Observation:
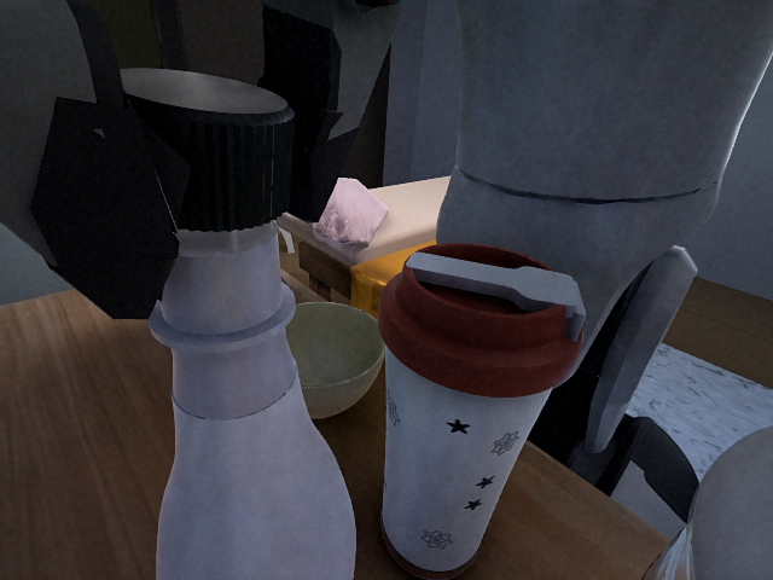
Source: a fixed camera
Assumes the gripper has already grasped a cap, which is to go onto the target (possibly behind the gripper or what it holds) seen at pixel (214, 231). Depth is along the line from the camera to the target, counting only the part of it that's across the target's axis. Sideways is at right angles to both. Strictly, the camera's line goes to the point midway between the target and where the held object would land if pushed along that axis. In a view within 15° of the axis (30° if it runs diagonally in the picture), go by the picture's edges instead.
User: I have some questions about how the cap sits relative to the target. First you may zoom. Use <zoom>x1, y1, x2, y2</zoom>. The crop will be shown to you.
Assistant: <zoom>90, 40, 390, 340</zoom>
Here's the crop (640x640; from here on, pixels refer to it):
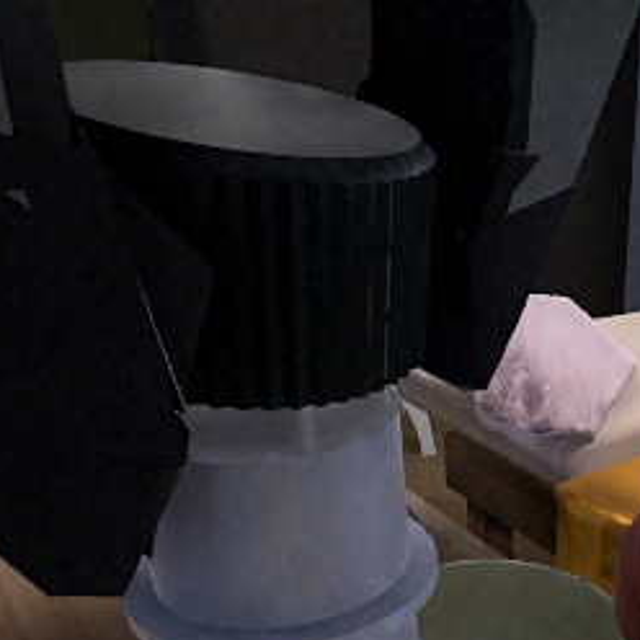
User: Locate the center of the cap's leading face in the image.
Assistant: (254, 330)
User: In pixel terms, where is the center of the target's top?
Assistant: (264, 409)
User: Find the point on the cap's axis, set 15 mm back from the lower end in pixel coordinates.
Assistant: (244, 163)
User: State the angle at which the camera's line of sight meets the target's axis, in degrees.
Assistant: 69.8°
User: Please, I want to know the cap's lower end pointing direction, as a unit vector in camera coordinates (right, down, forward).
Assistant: [-0.21, 0.80, 0.56]
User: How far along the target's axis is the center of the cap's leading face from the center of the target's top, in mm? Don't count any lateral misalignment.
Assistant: 8 mm
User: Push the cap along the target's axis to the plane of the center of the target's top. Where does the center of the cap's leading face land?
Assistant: (266, 409)
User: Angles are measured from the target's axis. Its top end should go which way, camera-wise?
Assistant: Away from the camera.
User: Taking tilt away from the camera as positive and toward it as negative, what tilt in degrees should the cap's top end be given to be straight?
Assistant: +8.8°
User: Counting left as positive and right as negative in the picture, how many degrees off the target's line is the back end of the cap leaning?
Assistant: -4.8°
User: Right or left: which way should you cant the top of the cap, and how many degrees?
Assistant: Left, 4.8 degrees
